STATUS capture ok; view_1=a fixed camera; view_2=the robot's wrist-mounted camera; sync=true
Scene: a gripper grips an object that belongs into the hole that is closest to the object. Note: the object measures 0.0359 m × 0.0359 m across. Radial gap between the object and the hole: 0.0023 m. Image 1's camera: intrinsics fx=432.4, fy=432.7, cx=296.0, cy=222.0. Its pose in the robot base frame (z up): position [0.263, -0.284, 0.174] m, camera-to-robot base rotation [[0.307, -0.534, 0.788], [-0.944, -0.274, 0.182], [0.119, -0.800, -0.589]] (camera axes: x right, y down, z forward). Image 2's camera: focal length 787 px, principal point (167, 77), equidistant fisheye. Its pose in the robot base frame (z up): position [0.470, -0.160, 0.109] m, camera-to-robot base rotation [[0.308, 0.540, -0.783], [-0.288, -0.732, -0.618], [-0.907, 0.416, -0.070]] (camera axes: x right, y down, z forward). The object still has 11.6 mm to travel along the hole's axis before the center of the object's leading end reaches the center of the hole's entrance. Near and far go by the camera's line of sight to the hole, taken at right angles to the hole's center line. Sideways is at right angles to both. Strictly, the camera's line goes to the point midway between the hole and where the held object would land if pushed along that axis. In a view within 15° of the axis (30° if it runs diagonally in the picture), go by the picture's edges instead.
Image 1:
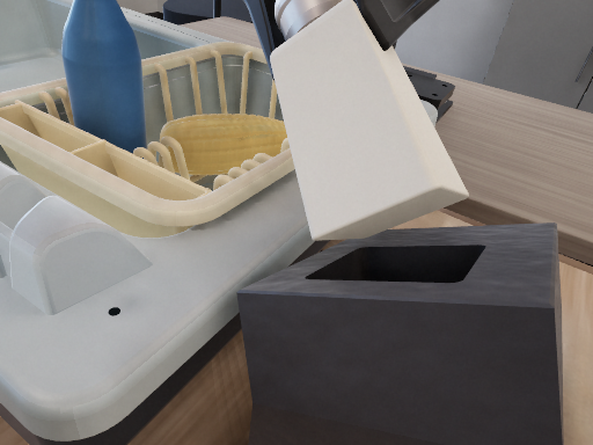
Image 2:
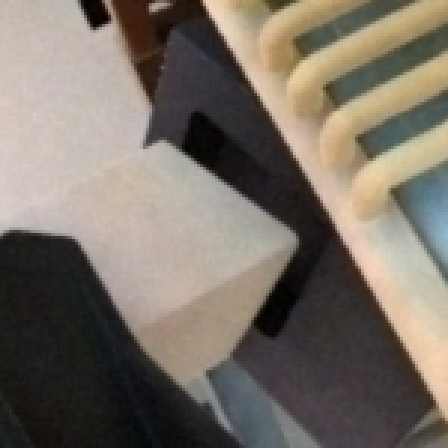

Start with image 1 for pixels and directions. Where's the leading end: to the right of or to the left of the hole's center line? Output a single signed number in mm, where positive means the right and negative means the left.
0
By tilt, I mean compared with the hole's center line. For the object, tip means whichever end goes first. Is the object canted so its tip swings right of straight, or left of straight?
Right
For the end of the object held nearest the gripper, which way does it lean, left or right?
left
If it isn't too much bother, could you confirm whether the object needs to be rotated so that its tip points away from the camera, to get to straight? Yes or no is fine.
Yes
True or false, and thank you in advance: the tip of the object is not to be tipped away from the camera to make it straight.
False
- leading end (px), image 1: (395, 220)
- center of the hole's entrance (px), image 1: (399, 261)
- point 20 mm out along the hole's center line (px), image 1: (392, 189)
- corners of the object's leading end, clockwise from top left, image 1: (310, 245), (443, 191), (471, 197), (363, 238)
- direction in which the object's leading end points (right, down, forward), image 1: [0.31, 0.94, -0.17]
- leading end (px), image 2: (195, 252)
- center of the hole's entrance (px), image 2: (235, 229)
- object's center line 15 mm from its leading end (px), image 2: (154, 276)
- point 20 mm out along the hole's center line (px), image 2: (166, 270)
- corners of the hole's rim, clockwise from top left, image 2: (194, 105), (334, 231), (272, 343), (158, 227)
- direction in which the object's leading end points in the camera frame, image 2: [0.55, -0.12, 0.82]
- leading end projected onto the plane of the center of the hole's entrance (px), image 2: (234, 229)
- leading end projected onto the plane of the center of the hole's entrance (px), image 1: (399, 261)
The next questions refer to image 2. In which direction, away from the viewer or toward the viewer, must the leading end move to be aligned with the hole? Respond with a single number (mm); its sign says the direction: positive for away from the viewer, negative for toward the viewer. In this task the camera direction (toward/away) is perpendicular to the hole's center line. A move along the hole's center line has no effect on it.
0
